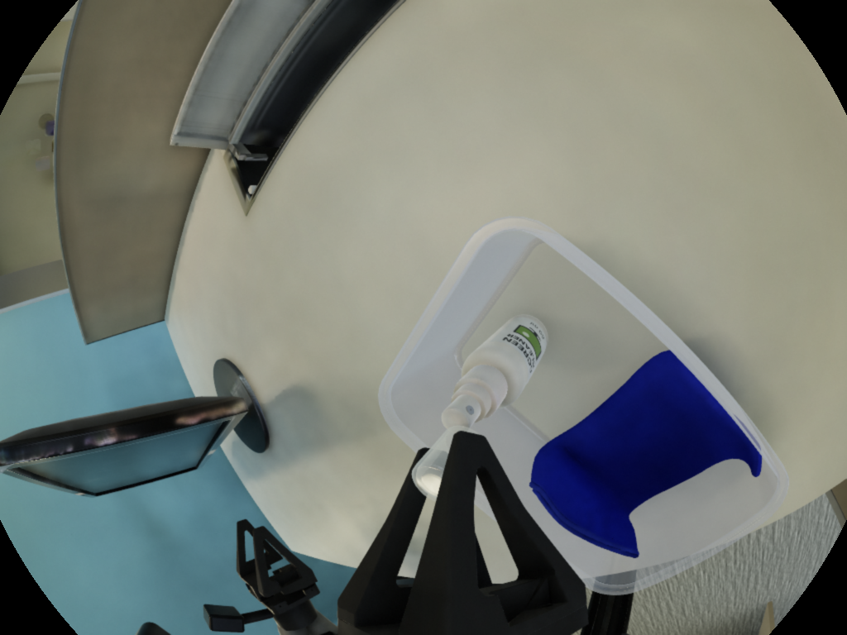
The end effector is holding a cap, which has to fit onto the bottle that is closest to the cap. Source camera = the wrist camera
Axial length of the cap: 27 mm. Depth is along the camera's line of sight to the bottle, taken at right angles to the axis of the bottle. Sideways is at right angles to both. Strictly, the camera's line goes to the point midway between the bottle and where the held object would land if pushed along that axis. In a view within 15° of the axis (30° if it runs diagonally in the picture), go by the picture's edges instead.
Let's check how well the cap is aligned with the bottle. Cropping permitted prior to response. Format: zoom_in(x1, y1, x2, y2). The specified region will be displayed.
zoom_in(390, 370, 510, 490)
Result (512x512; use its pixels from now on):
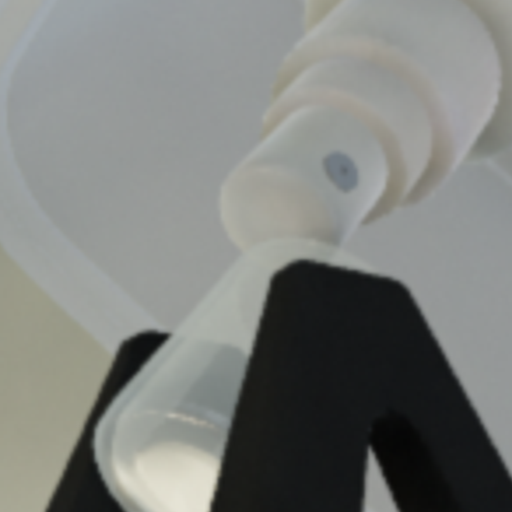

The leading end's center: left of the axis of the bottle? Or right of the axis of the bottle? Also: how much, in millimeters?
Right, 10.2 mm

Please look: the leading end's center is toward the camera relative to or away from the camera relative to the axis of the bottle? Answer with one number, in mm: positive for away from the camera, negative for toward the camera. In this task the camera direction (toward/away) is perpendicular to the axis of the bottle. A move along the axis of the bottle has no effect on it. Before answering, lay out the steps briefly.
Leading end at (323, 320), bottle at (275, 223)
Gap along the axis ≈ 2.4 mm
Pushed straight on, it lands at (333, 307)
Its miss has a component of 30.2 px away from the camera
Scale that way ≈ 7.23 px/mm
Offset = 30.2 / 7.23 = 4.2 mm
So: 4.2

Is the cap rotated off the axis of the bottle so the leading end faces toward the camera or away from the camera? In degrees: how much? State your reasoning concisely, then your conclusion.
Leading end at (323, 320)
20 mm back along its center line: (227, 447)
If it were straight, that would be at (231, 438)
The difference has a component of 8.9 px away from the camera
At about 7.01 px/mm, that's 8.9 / 7.01 = 1.3 mm
Its rear end leans asin(1.3 / 20) = 4° that way, so its leading end points toward the camera
So: Toward, 4 degrees
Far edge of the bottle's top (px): (245, 261)
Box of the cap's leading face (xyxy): [230, 234, 422, 400]
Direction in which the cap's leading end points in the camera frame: [0.53, -0.30, 0.79]
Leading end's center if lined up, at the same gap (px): (264, 235)
